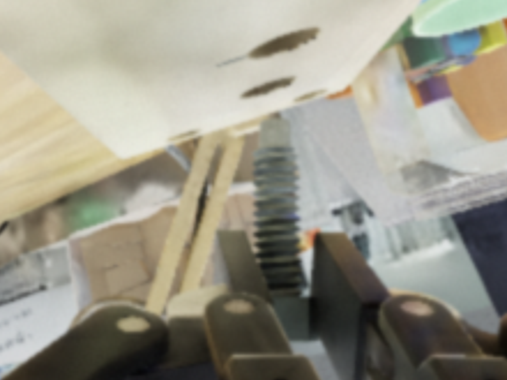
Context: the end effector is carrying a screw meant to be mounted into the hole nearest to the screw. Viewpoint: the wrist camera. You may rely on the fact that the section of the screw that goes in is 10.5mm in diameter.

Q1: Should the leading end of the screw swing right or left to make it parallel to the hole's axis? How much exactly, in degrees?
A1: 16° left
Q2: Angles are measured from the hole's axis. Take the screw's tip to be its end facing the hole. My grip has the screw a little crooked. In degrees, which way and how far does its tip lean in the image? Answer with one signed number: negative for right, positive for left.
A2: -16°
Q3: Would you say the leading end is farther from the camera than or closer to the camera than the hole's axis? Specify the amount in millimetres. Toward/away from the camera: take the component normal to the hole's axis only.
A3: Can't tell exactly from this view: probably between 2 mm closer and 12 mm farther. A closer look or another angle would help.
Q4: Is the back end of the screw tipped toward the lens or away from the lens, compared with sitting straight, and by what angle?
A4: Toward the lens, 7°
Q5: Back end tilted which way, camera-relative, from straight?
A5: Toward the camera.
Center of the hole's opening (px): [268, 88]
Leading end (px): [274, 121]
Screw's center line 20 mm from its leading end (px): [276, 204]
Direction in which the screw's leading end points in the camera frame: [0.01, -0.99, 0.17]
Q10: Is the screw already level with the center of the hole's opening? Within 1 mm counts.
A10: No
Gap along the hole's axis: 8 mm
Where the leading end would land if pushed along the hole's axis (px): [264, 89]
